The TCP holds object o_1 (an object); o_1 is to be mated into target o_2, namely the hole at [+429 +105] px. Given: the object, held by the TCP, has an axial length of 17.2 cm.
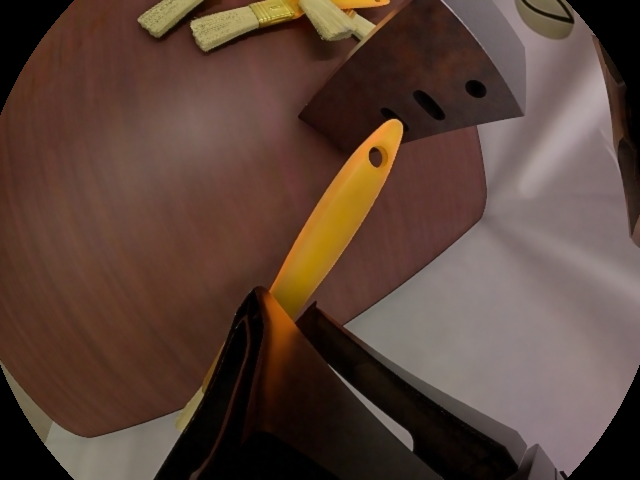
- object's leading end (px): (398, 121)
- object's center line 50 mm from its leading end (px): (324, 237)
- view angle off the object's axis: 59°
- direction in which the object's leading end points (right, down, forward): [0.53, -0.84, -0.05]
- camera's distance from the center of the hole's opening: 10.2 cm
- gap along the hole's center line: 16.2 mm
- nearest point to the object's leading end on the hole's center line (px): (416, 133)
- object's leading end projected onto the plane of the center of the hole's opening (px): (412, 94)
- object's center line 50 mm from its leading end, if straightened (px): (332, 242)
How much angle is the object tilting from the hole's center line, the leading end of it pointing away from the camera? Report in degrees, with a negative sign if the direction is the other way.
-6
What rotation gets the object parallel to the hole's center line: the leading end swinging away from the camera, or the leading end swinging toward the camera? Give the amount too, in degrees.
away, 6°
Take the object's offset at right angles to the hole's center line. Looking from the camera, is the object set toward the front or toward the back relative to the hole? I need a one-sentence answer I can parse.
It is set toward the front.
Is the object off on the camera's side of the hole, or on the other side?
the camera's side
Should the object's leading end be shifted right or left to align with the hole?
right
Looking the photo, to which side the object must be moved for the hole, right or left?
Right
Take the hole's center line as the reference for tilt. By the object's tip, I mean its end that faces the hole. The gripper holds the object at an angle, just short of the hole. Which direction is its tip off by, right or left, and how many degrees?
Right, 4 degrees
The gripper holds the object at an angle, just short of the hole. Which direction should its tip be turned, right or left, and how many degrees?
Left, 4 degrees
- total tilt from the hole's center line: 7°
